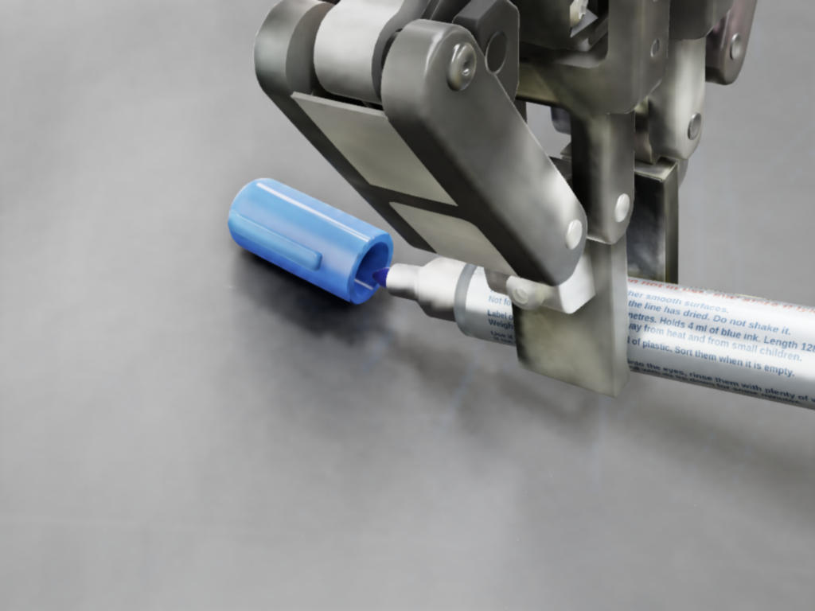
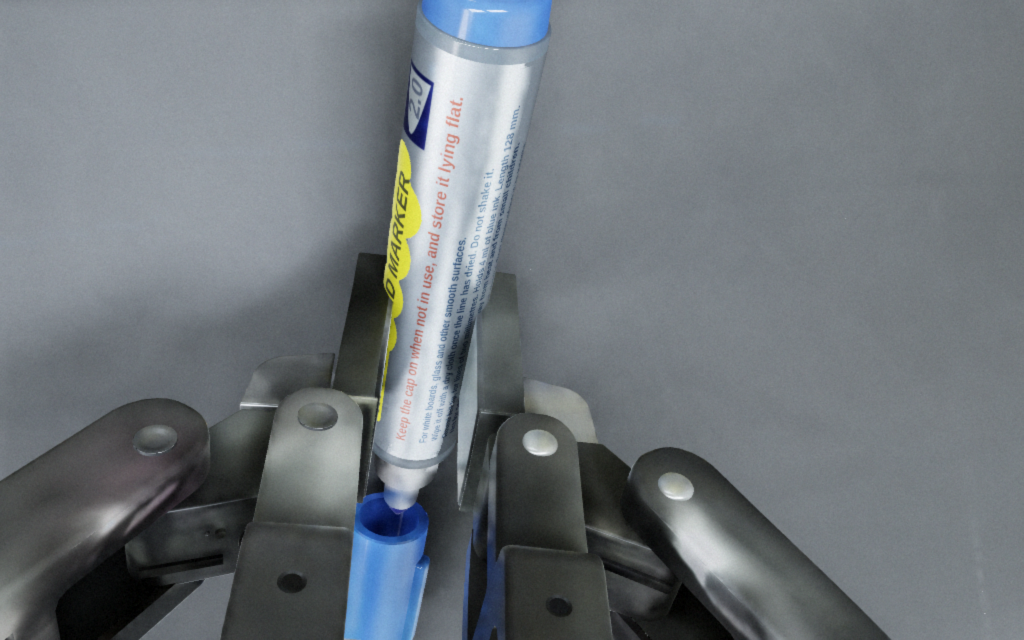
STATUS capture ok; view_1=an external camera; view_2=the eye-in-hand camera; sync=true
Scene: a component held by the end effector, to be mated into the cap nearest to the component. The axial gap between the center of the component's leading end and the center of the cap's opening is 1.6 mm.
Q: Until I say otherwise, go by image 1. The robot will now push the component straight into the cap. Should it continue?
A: No. Swing the component's tail end 12° toward the bottom of the picture and 13° away from the viewer, pivoting on its leading end. Then push it straight in.
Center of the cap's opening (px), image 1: [371, 268]
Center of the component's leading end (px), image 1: [373, 275]
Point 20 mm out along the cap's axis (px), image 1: [447, 305]
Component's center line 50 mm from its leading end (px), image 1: [572, 312]
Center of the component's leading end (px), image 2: [397, 511]
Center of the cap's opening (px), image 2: [389, 516]
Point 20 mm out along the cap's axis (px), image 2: [401, 440]
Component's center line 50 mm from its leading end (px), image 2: [425, 354]
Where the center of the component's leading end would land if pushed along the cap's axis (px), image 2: [396, 517]
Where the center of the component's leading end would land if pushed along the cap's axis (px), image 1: [367, 272]

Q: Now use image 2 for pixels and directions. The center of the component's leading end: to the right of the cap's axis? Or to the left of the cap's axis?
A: Right

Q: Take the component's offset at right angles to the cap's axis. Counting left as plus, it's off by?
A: -1.6 mm
